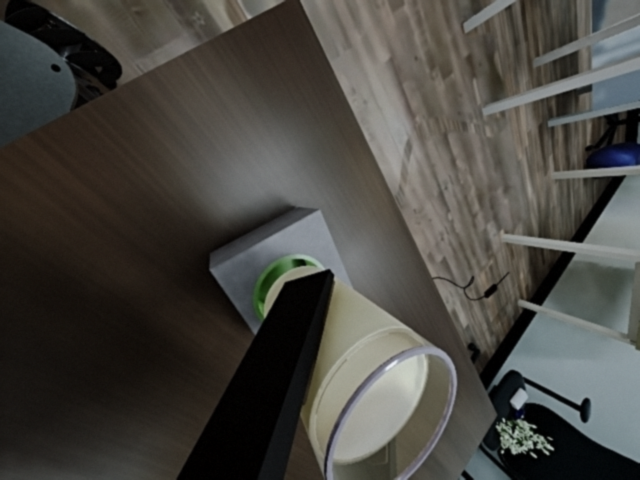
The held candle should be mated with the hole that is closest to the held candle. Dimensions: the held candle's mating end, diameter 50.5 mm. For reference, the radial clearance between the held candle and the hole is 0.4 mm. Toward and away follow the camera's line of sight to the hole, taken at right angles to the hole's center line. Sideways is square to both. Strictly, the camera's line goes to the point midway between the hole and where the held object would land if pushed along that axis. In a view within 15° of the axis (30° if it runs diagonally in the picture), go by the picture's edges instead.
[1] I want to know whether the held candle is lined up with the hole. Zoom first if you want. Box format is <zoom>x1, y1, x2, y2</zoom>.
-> <zoom>200, 190, 490, 480</zoom>
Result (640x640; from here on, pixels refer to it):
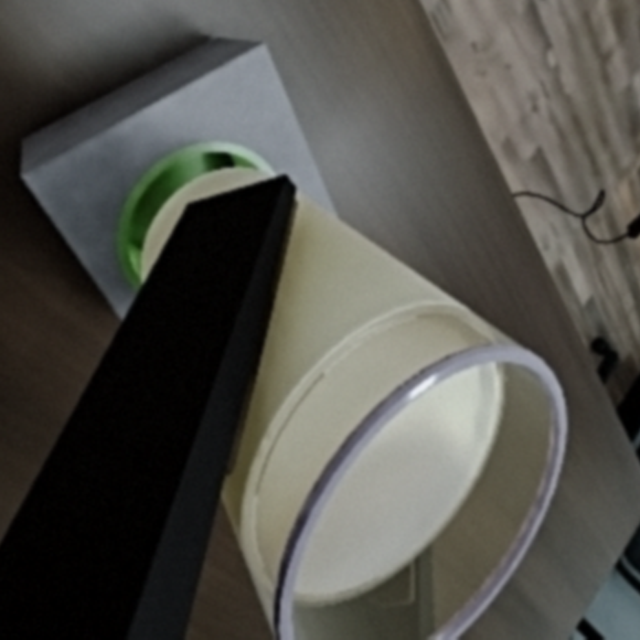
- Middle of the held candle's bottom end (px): (226, 247)
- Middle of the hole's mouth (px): (208, 227)
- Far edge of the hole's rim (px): (249, 275)
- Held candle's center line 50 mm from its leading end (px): (315, 359)
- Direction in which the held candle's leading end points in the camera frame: [-0.43, -0.19, 0.89]
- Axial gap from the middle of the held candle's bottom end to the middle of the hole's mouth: 19.0 mm
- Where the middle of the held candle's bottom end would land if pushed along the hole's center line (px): (204, 222)
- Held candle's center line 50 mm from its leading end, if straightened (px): (320, 355)
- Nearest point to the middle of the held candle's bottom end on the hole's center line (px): (230, 253)

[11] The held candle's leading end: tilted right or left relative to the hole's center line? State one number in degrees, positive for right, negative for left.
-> +1.5

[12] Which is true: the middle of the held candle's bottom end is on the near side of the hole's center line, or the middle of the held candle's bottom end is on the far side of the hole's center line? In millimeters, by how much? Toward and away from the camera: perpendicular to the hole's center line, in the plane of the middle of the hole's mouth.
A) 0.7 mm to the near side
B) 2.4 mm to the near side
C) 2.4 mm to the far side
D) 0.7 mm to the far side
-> B

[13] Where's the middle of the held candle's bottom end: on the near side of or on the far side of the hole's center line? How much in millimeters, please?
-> Near side, 2.4 mm
